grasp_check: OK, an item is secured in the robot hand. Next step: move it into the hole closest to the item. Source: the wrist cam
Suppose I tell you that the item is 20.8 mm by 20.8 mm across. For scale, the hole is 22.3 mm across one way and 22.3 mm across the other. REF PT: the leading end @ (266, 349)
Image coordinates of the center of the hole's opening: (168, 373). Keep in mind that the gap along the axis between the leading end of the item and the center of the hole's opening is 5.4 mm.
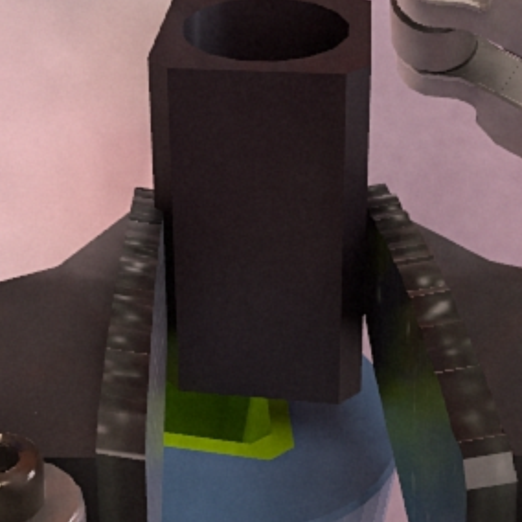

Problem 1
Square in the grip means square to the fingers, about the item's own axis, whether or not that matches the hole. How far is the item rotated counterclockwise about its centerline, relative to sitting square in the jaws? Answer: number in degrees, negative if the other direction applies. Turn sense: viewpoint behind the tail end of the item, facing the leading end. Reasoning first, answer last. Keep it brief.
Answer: Across its leading end, its midline runs from (178, 342) to (356, 356)
Square in the fingers, that would run from (178, 350) to (355, 348)
So it's rolled about 8° clockwise
So: -8
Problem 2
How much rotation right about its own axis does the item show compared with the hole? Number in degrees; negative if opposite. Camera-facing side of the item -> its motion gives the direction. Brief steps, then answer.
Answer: Across its leading end, its midline runs from (178, 342) to (356, 356)
Matched to the hole, that would run from (178, 350) to (355, 348)
So it's rolled about 8° left
So: -8
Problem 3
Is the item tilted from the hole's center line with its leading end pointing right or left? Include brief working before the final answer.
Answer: Leading end at (266, 349)
30 mm back along its center line: (265, 107)
If it were straight, that would be at (313, 97)
The difference has a component of 46.8 px left
At about 9.75 px/mm, that's 46.8 / 9.75 = 4.8 mm
Its tail end leans asin(4.8 / 30) = 9° that way, so its leading end points right
So: right
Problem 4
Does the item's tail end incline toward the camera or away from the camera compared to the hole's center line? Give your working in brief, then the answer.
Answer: If it were straight, the item would be seen about 60° from end-on
It's seen about 52° from end-on
Its tail end leans 60 - 52 = 8° toward the camera, so its leading end points away from the camera
So: toward
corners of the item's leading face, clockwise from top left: (191, 291), (356, 303), (355, 417), (165, 400)
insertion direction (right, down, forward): [-0.14, 0.95, 0.27]
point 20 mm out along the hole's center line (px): (194, 213)
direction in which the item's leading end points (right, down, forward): [0.04, 0.93, 0.37]
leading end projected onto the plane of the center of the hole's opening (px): (258, 391)
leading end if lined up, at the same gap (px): (175, 331)
